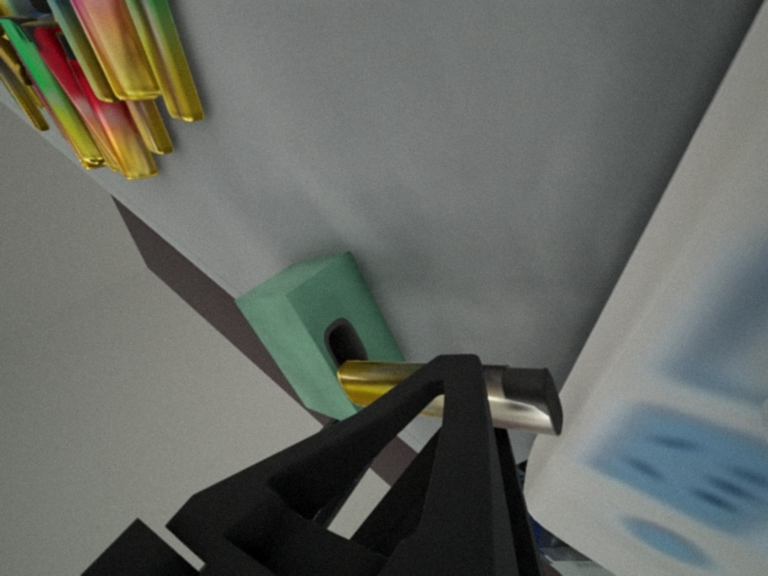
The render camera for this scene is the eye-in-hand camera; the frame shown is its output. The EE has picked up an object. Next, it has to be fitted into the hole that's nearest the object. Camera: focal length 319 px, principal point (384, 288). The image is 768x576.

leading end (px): (349, 382)
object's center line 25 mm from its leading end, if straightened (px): (391, 392)
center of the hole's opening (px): (347, 350)
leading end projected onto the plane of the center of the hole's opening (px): (340, 380)
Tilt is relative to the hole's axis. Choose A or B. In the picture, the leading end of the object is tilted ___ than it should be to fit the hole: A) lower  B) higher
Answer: A
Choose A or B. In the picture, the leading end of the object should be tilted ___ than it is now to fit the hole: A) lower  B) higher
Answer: B
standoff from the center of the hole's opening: 6.8 mm
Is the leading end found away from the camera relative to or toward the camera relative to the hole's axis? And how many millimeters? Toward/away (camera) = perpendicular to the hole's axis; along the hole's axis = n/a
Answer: 0.6 mm toward
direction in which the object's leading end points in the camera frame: [-0.75, 0.13, 0.64]
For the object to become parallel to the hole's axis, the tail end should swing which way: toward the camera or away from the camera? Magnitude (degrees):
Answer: 4° toward
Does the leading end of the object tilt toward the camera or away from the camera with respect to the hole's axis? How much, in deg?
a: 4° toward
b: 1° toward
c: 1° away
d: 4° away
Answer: a
